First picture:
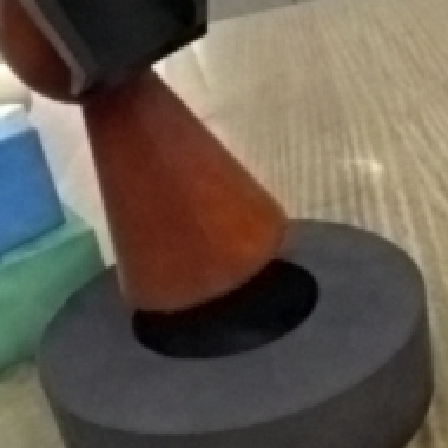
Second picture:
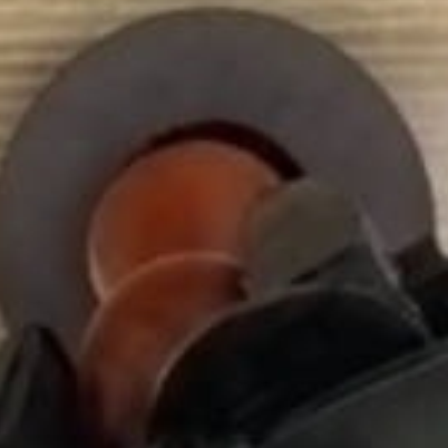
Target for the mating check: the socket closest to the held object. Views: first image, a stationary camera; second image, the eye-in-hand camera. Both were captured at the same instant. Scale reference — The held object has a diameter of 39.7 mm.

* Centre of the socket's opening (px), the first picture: [224, 303]
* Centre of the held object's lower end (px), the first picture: [205, 255]
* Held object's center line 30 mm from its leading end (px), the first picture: [143, 138]
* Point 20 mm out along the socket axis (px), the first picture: [205, 223]
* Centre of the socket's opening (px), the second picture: [209, 231]
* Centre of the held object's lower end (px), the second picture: [198, 248]
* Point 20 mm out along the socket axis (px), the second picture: [199, 241]
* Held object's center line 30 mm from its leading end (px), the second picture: [197, 306]
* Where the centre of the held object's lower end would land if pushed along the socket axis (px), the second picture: [205, 241]
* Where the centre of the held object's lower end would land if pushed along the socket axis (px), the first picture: [216, 302]
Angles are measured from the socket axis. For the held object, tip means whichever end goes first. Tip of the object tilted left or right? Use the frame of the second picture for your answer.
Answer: Left
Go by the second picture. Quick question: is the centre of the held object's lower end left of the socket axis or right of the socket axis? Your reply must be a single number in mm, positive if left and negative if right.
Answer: 0.9
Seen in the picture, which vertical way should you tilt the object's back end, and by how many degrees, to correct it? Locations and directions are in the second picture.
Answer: Up, 12°
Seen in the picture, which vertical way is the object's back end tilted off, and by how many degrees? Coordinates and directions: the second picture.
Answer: Down, 12°
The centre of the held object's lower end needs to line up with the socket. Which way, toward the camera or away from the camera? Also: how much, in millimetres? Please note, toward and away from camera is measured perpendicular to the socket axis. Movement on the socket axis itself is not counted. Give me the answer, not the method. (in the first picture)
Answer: Toward, 1.2 mm
